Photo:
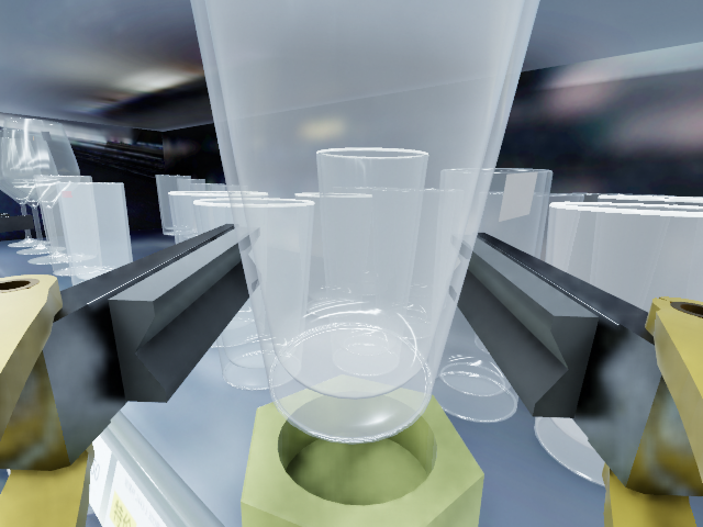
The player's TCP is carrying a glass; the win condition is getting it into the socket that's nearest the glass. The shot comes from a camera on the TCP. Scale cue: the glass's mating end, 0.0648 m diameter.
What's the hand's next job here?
Swing the glass's rear end 14° farther from the camera, pivoting on its lower end. Move the glass 3.2 mm right and 6.1 mm farther from the camera. Then guide it straight in.

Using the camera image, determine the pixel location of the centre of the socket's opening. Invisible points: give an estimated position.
(357, 436)

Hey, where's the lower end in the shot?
(350, 374)

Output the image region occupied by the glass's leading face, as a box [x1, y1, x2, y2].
[269, 326, 430, 446]

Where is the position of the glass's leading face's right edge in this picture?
(430, 377)

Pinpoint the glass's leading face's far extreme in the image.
(352, 325)

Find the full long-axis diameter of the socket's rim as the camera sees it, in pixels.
160

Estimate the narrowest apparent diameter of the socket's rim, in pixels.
113

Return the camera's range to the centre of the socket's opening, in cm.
16.7 cm

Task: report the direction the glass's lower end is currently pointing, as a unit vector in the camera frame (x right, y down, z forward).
[-0.03, 0.89, 0.45]

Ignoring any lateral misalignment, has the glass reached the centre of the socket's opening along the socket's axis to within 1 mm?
No

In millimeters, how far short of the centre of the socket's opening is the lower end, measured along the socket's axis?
32.4 mm

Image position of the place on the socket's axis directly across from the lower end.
(359, 366)

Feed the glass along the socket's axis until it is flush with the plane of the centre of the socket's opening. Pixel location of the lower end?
(349, 446)
